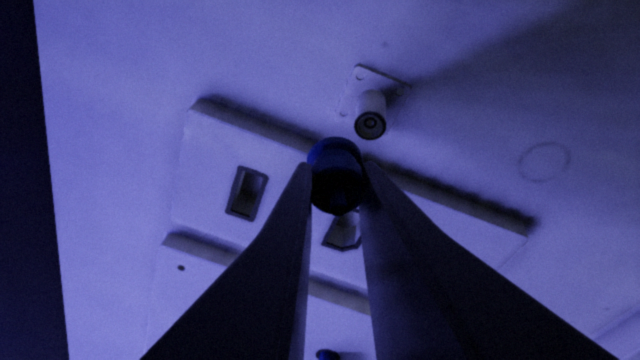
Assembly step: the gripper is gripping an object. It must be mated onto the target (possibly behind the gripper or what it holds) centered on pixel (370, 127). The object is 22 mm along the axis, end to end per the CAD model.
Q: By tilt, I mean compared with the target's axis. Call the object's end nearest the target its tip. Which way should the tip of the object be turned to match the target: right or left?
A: Right
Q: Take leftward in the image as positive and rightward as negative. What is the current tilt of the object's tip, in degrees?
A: 8.9°
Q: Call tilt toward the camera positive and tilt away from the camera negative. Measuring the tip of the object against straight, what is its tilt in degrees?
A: -3.6°
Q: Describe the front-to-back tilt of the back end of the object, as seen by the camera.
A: Leaning toward the camera
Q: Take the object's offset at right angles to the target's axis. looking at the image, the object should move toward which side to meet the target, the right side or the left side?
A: the right side
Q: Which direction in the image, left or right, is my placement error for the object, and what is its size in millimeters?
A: Left, 8 mm
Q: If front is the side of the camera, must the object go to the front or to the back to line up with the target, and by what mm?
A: To the front, 8 mm.
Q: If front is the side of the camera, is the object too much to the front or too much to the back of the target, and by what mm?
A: Too much to the back, 8 mm.
